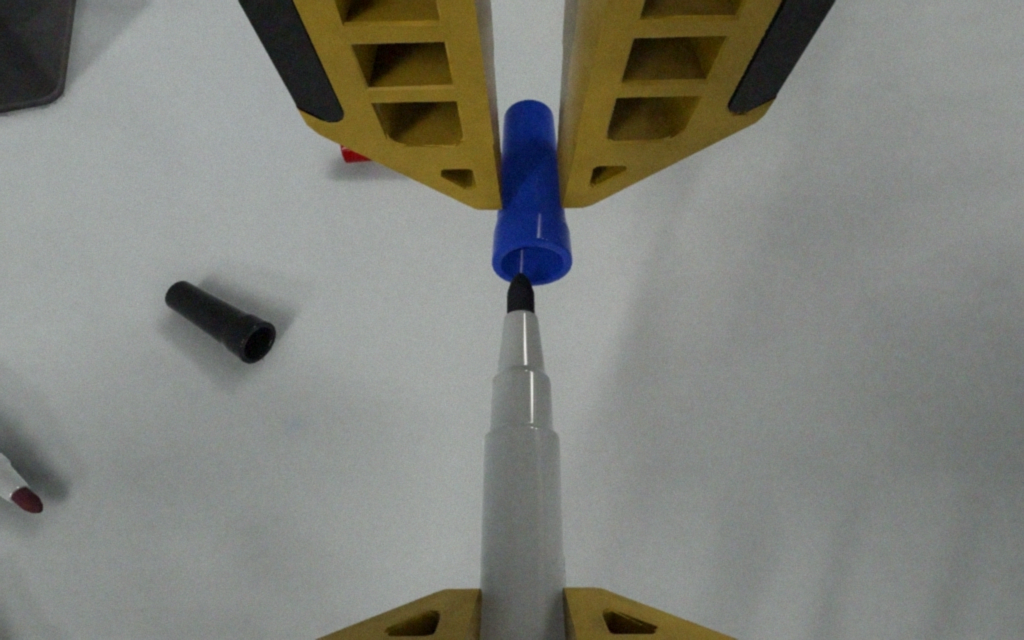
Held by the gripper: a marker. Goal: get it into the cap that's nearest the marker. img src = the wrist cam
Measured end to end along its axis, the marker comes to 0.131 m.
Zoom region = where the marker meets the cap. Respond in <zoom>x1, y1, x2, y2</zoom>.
<zoom>410, 190, 640, 420</zoom>
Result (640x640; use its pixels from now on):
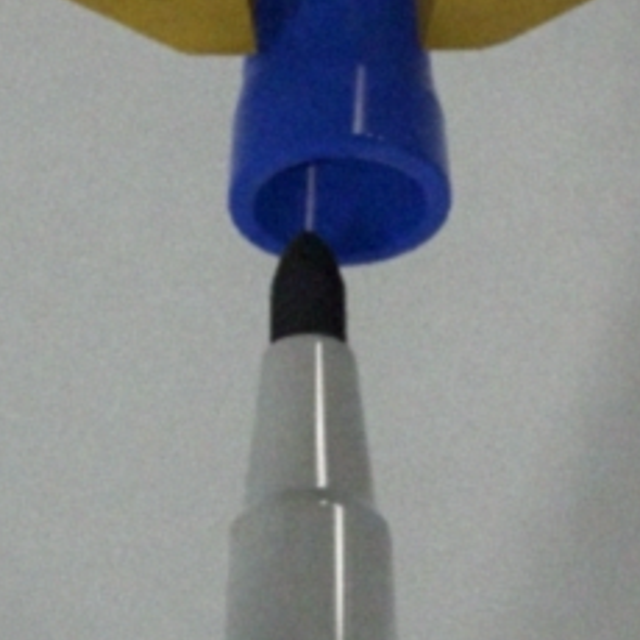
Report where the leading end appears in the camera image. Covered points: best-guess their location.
(307,234)
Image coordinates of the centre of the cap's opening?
(339,209)
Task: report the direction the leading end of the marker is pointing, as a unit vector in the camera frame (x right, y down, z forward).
[0.00, -0.87, 0.49]
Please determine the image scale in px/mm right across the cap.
16.2
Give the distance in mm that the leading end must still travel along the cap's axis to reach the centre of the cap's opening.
2.0 mm
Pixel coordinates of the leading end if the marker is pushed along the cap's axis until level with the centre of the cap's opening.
(307,207)
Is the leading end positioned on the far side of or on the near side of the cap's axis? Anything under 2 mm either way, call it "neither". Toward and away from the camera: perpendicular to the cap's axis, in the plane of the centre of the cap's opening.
neither
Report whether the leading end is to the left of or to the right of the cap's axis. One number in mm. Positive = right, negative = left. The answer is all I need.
-2.0
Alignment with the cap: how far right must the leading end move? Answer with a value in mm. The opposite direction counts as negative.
2.0
